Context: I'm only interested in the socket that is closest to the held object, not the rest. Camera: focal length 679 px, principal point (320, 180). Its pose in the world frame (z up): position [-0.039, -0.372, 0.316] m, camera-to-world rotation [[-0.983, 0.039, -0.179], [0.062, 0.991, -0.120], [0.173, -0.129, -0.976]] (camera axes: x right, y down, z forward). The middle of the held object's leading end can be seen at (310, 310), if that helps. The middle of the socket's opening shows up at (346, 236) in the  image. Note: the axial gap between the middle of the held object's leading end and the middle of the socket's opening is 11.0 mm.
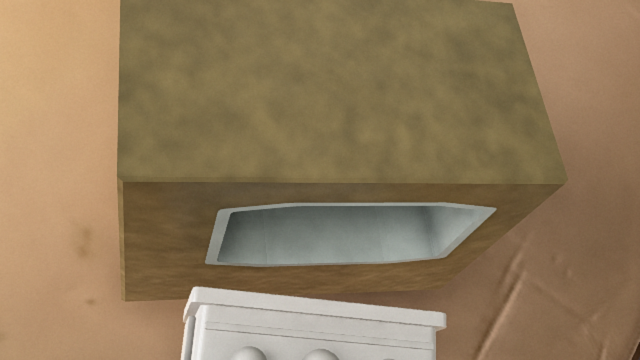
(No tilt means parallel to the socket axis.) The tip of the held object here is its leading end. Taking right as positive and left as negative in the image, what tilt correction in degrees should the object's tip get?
-10.0°
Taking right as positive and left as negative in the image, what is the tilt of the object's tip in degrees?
10.0°
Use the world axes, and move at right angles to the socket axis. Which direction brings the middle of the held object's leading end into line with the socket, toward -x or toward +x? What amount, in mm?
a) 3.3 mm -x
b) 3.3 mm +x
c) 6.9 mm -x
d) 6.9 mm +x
c
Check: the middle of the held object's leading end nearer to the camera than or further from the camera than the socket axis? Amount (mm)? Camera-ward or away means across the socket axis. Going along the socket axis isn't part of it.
5.1 mm further
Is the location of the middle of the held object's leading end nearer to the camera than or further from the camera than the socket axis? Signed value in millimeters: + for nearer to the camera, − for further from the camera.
-5.1
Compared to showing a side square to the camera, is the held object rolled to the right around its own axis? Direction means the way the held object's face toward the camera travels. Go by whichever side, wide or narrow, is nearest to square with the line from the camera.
Yes
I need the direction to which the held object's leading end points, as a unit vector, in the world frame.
[-0.15, -0.96, -0.23]
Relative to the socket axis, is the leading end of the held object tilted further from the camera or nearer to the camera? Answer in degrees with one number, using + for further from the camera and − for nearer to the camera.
-4.6
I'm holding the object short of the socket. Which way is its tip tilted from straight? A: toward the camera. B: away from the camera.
A
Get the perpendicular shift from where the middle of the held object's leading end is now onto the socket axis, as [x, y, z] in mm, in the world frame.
[-6.9, -2.3, 6.1]
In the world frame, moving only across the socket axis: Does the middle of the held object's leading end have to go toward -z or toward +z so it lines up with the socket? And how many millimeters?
6.1 mm +z
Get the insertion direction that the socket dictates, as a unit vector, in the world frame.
[0.00, -0.94, -0.34]
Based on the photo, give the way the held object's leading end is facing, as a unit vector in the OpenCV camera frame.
[0.05, -0.93, 0.37]
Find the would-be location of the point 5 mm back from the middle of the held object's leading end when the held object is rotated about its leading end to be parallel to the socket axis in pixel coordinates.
(313, 338)
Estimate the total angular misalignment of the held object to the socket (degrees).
11.0
